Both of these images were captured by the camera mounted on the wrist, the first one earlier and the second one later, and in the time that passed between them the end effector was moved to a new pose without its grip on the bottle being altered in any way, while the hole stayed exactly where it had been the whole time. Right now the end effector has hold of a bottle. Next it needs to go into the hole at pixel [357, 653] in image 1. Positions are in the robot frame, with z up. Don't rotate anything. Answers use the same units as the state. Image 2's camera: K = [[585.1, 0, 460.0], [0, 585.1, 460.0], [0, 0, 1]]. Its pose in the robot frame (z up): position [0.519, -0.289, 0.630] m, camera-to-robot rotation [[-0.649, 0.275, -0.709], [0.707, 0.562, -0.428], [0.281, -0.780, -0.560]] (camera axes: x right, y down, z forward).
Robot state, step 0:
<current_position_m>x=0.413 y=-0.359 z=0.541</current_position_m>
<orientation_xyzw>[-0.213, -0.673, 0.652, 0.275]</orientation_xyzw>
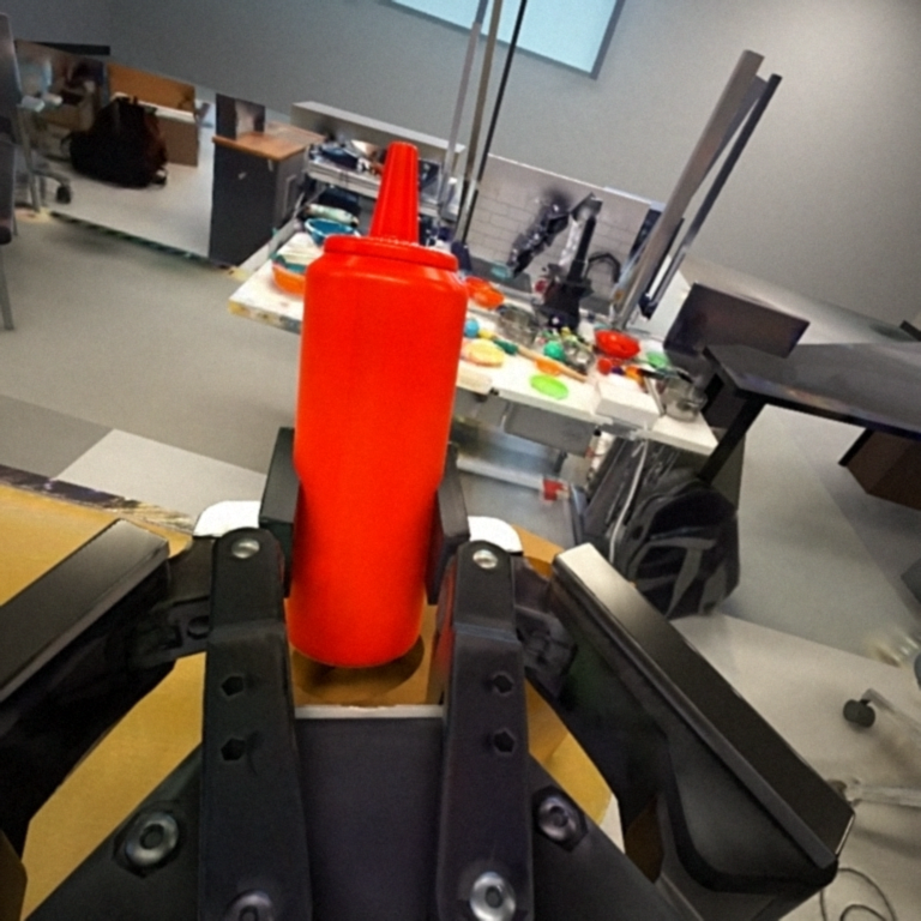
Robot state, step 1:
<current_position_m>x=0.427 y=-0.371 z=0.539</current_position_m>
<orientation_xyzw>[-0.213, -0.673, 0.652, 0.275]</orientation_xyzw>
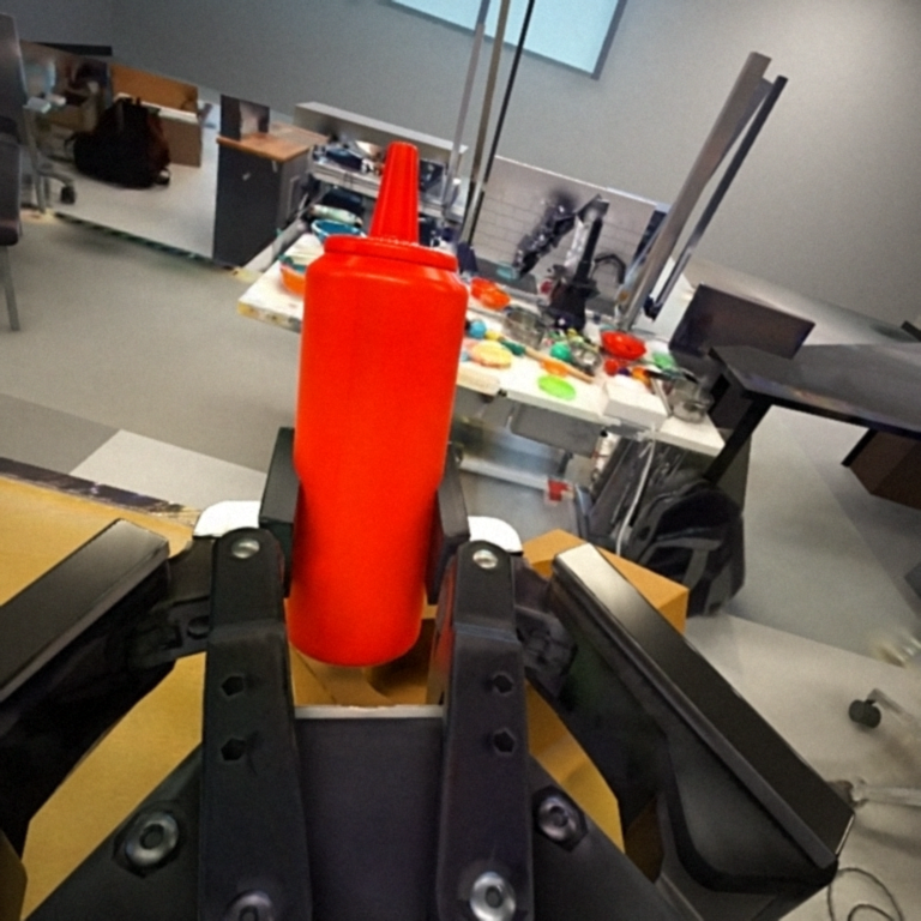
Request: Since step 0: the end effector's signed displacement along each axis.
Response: x=0.014 y=-0.012 z=-0.002
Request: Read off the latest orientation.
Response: [-0.213, -0.673, 0.652, 0.275]
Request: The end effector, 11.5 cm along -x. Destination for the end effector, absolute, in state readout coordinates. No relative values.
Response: x=0.312 y=-0.371 z=0.539
